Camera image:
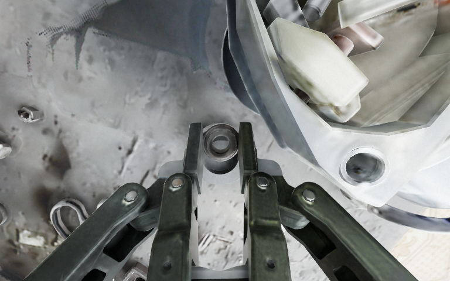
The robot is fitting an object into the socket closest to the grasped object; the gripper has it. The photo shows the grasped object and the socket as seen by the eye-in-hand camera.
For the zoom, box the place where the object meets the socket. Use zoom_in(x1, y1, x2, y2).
zoom_in(160, 80, 270, 190)
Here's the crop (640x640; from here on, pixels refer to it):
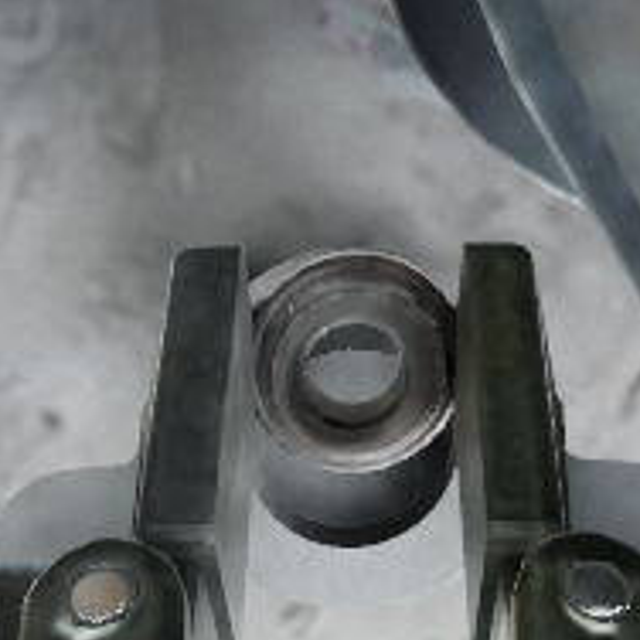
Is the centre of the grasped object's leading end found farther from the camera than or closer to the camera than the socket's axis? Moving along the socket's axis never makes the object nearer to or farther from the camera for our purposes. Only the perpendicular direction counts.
closer
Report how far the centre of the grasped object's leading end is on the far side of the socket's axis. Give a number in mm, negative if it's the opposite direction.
-12.7
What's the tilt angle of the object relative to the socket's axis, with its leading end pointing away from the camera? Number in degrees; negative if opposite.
+5
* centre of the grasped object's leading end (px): x=354, y=356
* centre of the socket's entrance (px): x=352, y=451
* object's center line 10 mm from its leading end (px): x=354, y=373
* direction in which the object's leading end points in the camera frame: [-0.02, -0.18, 0.98]
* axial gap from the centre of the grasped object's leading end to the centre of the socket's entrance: 2.1 mm
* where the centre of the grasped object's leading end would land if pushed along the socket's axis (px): x=354, y=351
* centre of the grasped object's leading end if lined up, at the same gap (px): x=352, y=457
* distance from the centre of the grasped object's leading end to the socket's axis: 12.7 mm
